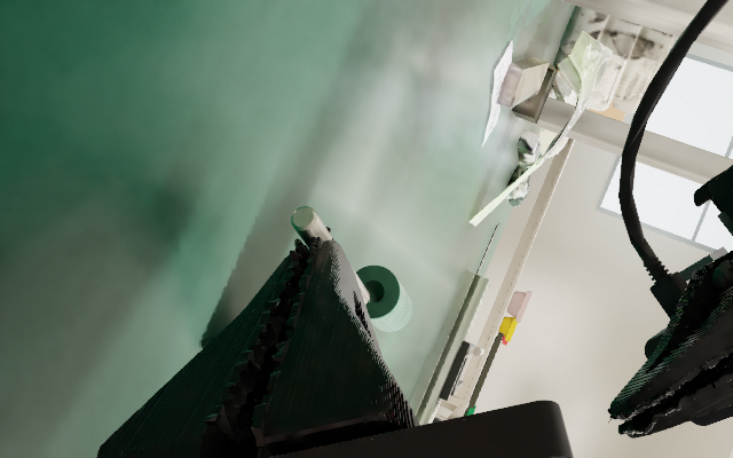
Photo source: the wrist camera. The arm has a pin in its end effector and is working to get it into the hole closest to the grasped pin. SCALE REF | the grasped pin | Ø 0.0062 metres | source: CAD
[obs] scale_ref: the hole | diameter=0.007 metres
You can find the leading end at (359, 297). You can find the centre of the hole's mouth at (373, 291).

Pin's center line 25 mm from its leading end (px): (337, 266)
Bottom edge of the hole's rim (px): (373, 303)
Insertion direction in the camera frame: [0.16, 0.24, 0.96]
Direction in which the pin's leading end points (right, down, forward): [0.22, 0.41, 0.88]

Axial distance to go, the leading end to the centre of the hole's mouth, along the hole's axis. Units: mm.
Can't tell exactly when looking along the axis: about 4 to 27 mm. A side view would settle it.
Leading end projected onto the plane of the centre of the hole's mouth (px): (363, 301)
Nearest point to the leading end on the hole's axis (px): (369, 287)

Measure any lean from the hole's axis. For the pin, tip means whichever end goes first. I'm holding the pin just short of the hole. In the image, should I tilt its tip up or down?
Up

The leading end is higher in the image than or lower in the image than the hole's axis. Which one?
Lower

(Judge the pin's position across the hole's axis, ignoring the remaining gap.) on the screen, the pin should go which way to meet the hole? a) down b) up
b

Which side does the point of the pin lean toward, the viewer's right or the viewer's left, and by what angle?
The viewer's right, 4.1°

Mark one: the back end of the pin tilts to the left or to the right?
left
